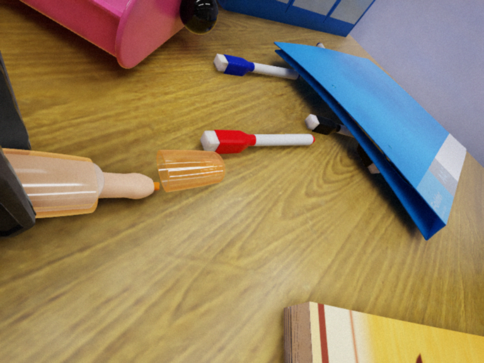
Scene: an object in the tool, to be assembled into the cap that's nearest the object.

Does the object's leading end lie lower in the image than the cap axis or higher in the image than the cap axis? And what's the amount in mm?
Lower, 8.3 mm

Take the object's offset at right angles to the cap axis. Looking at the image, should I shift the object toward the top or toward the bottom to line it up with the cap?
Shift it toward the top of the image.

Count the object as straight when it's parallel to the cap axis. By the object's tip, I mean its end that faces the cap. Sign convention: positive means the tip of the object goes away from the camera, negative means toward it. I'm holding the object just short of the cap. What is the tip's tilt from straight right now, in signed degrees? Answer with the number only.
15

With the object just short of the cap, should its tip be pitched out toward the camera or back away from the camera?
Out toward the camera

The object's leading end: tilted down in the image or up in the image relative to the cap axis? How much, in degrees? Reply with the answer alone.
Down, 7 degrees

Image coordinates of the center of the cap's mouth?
[162, 170]

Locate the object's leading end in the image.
[160, 186]

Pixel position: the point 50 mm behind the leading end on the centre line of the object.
[42, 184]

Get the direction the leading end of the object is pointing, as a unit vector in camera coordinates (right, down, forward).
[0.66, 0.03, 0.75]

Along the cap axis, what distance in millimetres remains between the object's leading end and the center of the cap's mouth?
3.0 mm

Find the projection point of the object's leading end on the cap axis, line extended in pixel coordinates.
[157, 171]

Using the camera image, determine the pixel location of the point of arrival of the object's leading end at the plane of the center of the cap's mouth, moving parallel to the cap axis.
[165, 185]

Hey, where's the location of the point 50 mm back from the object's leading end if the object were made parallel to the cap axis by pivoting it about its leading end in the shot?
[41, 199]
